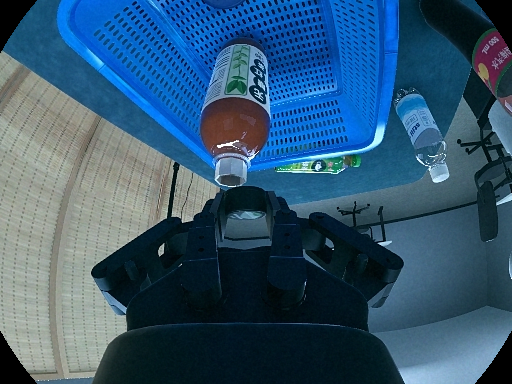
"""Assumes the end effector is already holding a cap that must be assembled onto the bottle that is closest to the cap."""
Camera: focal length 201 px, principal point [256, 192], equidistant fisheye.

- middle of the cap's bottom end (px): [245, 193]
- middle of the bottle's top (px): [230, 180]
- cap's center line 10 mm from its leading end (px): [245, 206]
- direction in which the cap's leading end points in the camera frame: [-0.05, -0.93, 0.36]
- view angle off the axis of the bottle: 65°
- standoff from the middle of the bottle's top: 12.9 mm
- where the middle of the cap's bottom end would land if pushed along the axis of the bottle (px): [245, 177]

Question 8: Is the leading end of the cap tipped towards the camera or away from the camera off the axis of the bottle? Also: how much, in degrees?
0°

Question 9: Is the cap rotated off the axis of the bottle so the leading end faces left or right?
left

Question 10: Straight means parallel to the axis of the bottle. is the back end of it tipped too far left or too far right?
right

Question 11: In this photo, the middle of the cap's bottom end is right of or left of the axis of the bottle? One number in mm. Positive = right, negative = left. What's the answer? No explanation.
+11.7

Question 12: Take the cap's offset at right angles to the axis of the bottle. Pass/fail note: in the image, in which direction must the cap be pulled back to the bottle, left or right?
Left

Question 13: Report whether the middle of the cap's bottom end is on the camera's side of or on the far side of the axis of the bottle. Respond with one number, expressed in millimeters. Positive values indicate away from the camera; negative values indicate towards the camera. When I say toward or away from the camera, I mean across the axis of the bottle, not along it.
-6.7

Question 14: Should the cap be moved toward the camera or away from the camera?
away from the camera
